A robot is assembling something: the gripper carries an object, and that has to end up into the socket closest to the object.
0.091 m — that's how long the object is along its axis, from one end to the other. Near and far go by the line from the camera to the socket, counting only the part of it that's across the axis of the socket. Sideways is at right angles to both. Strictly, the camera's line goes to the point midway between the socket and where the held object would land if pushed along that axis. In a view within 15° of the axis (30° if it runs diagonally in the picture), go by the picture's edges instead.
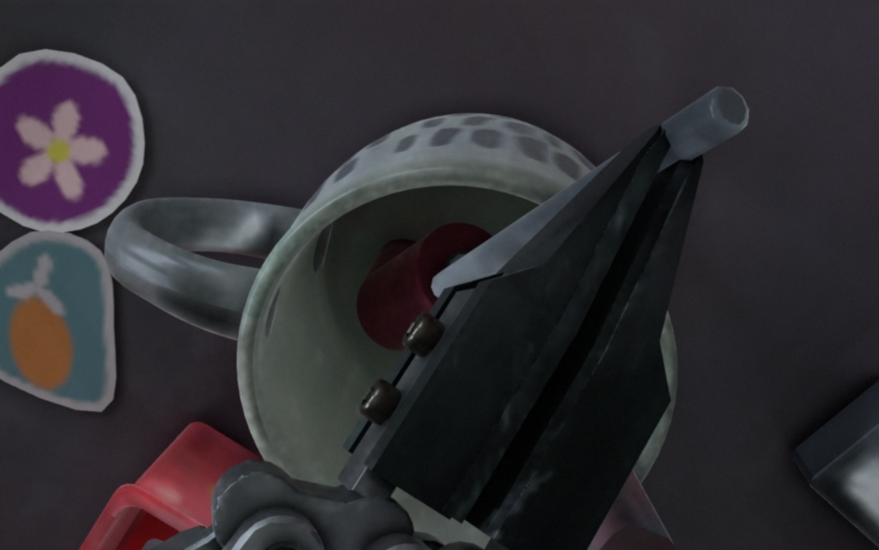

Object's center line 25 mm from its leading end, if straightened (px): (494, 260)
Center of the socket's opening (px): (465, 272)
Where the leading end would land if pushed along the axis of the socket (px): (441, 288)
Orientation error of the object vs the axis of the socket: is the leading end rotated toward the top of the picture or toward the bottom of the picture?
Down
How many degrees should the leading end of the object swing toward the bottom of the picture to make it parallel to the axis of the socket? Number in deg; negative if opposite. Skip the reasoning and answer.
-2
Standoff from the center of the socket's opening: 1.2 mm
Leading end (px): (443, 287)
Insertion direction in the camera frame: [-0.40, 0.22, 0.89]
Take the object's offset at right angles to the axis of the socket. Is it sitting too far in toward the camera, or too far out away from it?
Too far in toward the camera
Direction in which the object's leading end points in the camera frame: [-0.40, 0.26, 0.88]
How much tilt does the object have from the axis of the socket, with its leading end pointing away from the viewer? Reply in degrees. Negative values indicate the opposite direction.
-1
